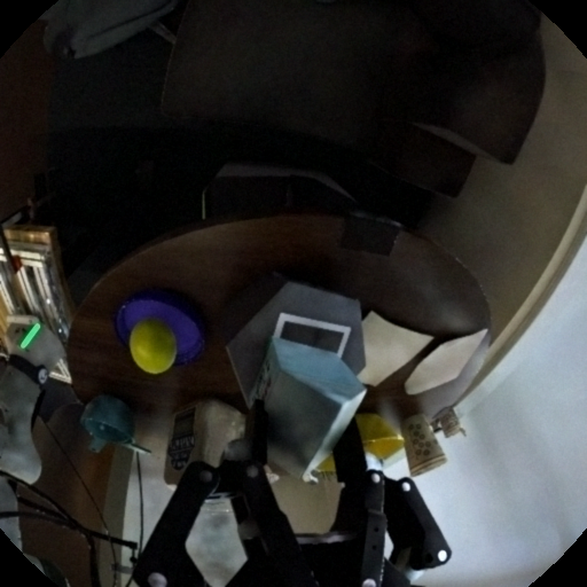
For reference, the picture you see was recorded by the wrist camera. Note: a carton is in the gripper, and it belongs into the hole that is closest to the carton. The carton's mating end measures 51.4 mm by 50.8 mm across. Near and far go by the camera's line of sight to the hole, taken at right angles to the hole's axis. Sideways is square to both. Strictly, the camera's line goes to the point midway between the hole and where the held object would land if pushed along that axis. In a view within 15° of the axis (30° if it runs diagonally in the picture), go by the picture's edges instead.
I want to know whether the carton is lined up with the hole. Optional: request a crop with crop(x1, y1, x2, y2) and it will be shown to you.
crop(180, 320, 410, 550)
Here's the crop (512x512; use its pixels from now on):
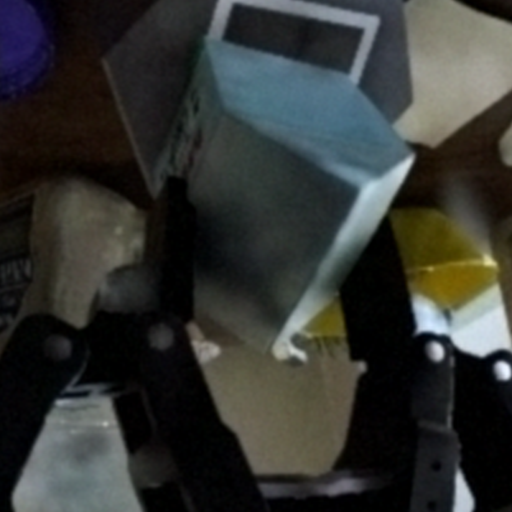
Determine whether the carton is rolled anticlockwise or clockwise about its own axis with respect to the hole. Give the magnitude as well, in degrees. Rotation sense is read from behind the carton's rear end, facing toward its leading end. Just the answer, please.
3 deg clockwise
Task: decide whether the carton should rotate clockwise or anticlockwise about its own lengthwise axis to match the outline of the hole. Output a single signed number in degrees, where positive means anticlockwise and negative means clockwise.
3
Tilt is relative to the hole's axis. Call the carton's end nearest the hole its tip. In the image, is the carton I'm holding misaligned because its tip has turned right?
Yes
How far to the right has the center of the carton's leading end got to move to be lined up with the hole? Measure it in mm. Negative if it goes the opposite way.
15.4
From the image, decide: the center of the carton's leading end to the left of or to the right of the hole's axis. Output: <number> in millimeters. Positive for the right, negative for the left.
-15.4
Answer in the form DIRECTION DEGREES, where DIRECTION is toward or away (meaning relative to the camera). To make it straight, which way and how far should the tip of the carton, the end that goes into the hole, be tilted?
toward 8
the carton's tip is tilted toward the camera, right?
no
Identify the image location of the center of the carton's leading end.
x=250, y=124
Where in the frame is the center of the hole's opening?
x=279, y=87
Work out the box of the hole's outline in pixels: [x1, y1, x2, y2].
[188, 1, 365, 157]
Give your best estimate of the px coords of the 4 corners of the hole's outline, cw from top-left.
x=231, y=1, x=365, y=28, x=319, y=157, x=188, y=147
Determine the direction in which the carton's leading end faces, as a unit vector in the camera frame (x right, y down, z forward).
[-0.17, -0.16, 0.97]
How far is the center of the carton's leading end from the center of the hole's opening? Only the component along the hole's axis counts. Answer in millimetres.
7.1 mm
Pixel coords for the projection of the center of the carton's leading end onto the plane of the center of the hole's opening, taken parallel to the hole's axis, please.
x=242, y=114
